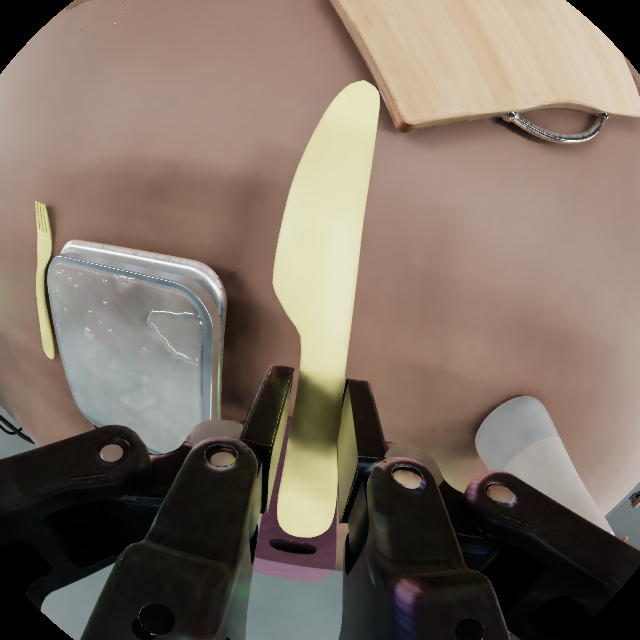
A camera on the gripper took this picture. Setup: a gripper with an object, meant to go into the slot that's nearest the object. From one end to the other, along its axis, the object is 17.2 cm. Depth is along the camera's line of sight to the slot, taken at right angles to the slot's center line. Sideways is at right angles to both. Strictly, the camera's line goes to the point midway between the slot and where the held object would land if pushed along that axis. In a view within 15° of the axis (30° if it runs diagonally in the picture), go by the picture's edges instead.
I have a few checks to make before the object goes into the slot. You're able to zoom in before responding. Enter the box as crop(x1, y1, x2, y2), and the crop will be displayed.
crop(230, 370, 450, 590)
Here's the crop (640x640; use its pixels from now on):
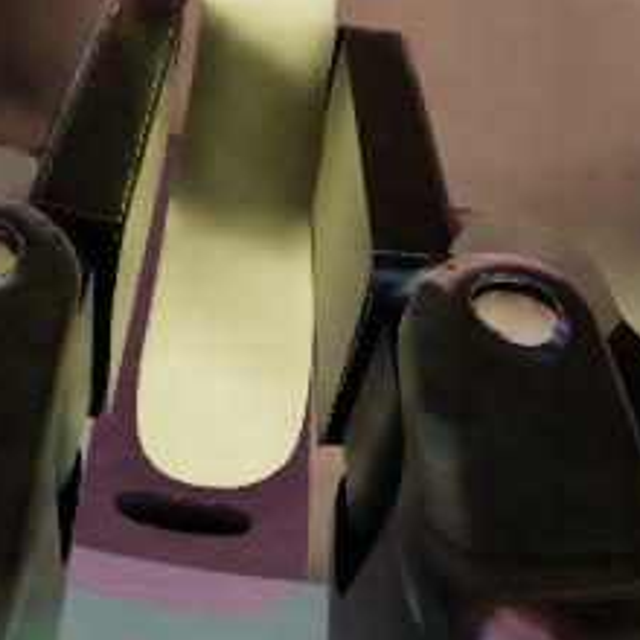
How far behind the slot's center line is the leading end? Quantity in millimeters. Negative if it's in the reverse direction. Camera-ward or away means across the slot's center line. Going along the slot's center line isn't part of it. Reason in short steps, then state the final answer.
Leading end at (211, 481), slot at (184, 514)
Gap along the axis ≈ 18.9 mm
Pushed straight in, it lands at (182, 515)
Its miss has a component of 1.8 px toward the viewer
Scale that way ≈ 5.02 px/mm
Offset = 1.8 / 5.02 = 0.4 mm
So: -0.4
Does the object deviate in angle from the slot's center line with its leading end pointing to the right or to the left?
Right
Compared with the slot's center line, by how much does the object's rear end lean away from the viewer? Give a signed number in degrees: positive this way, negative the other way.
4
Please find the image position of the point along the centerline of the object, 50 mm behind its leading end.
(242, 254)
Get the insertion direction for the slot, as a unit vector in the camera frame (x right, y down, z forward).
[-0.30, 0.87, 0.39]
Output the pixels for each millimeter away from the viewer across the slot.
5.0
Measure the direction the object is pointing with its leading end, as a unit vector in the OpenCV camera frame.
[-0.11, 0.97, 0.21]
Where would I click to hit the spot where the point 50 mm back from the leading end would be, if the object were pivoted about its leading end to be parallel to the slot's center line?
(327, 326)
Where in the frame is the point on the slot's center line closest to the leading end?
(212, 479)
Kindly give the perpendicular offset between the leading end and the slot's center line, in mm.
0.4 mm
